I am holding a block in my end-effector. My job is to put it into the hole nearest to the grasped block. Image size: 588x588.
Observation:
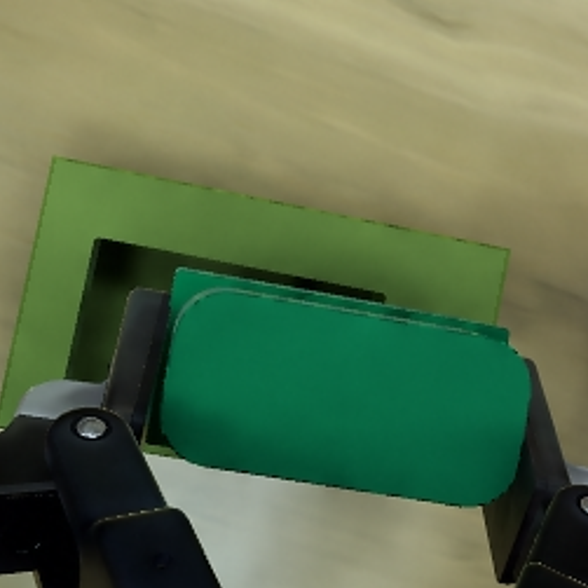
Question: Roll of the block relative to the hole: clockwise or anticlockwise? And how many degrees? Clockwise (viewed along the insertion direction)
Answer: Anticlockwise, 1°
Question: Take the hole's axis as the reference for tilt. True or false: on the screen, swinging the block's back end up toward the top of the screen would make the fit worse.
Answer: True
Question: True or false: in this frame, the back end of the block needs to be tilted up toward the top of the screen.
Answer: False
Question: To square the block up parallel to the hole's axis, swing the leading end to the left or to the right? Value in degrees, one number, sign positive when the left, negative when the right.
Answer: -1
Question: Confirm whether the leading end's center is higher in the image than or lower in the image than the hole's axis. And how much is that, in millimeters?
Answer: Lower, 4 mm
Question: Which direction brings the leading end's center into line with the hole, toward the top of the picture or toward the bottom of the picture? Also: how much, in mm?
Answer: Up, 4 mm
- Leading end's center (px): (307, 363)
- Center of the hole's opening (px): (227, 341)
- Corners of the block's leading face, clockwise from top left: (176, 266), (458, 317), (434, 458), (147, 412)
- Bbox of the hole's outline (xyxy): [61, 236, 386, 444]
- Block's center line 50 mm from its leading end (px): (343, 393)
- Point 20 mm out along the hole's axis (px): (230, 353)
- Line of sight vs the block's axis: 9°
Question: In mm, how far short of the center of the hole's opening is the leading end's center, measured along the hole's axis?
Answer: Hard to tell when looking along the axis: roughly 0 to 13 mm. A side view would help.
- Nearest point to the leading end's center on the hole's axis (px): (228, 345)
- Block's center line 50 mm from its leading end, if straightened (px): (337, 405)
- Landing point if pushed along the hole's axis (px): (303, 358)
